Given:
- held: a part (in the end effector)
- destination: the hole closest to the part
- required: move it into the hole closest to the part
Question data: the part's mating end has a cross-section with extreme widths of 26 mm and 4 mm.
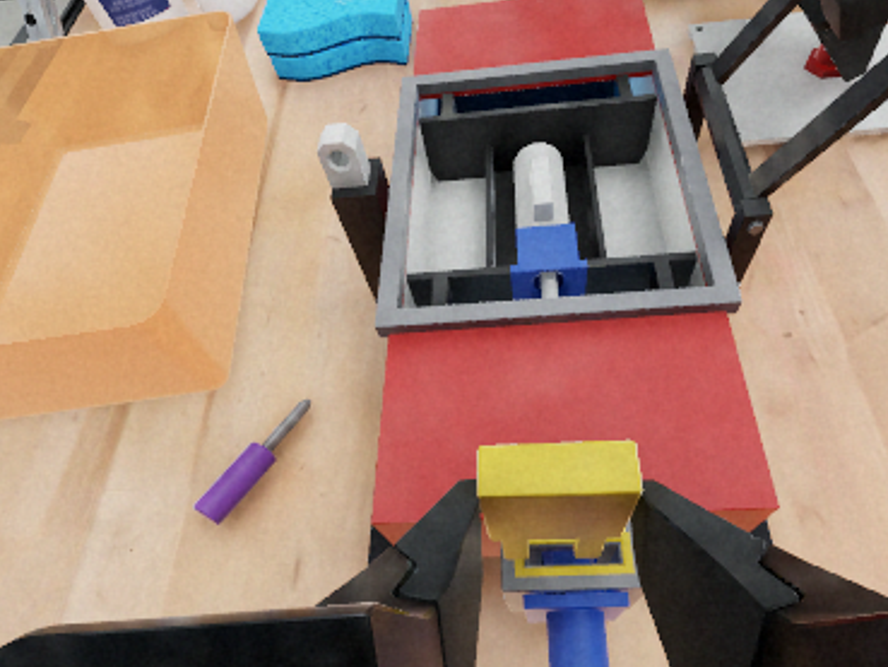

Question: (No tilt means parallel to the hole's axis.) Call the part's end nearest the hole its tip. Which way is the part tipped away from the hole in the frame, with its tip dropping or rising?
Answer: dropping

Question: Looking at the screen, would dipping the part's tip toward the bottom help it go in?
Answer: No

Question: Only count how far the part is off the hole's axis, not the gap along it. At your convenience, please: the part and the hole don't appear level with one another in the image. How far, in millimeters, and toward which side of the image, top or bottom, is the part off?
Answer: Toward the bottom, 1.3 mm

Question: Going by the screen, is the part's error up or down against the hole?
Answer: The error is down on the screen.
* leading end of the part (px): (551, 555)
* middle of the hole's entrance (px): (572, 554)
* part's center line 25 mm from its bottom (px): (553, 528)
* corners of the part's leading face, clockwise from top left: (508, 551), (594, 550), (595, 558), (508, 560)
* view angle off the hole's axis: 13°
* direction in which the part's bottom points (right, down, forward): [0.08, 0.49, 0.87]
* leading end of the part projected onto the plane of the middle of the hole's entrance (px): (551, 559)
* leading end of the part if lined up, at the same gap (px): (573, 550)
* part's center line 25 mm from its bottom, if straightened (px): (552, 531)
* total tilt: 2°
